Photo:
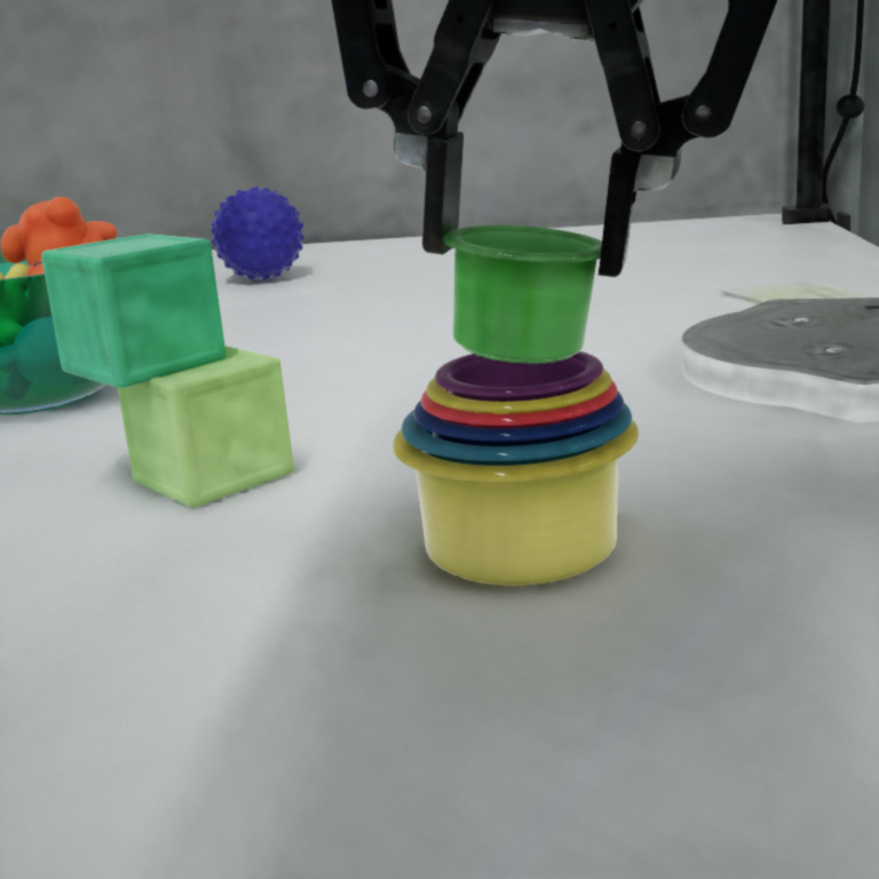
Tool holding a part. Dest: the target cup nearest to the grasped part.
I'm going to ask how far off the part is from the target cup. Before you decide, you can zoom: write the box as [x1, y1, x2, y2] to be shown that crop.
[380, 180, 670, 470]
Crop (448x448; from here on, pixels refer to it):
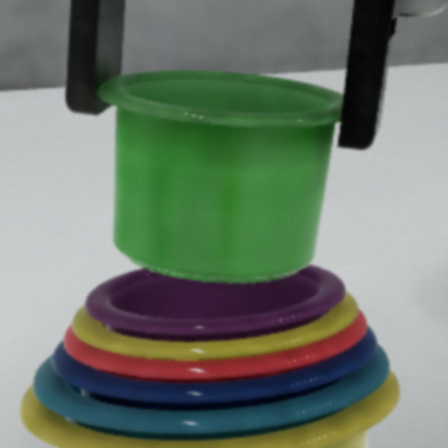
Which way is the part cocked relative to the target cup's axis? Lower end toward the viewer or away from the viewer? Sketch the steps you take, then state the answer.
If it were straight, the part would be seen about 76° from end-on
It's seen about 74° from end-on
Its back end leans 76 - 74 = 2° toward the viewer, so its lower end points away from the viewer
Answer: away
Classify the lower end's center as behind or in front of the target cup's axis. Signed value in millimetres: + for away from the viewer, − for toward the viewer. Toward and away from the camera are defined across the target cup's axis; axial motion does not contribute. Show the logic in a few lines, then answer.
Lower end at x=212, y=257, target cup at x=213, y=287
Gap along the axis ≈ 9.3 mm
Pushed straight in, it lands at x=214, y=297
Its miss has a component of 10.5 px toward the viewer
Scale that way ≈ 1.17 px/mm
Offset = 10.5 / 1.17 = 9.0 mm
Answer: -9.0
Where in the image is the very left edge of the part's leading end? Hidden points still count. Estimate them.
x=116, y=250
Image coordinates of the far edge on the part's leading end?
x=211, y=232
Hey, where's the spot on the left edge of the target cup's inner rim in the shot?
x=106, y=293
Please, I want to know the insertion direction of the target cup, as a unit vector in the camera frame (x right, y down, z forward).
[0.08, 0.94, 0.32]
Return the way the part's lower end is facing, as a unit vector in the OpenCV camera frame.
[-0.06, 0.93, 0.36]
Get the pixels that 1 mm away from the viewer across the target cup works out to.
1.1
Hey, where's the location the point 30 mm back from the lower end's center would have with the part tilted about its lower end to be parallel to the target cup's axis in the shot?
x=205, y=122
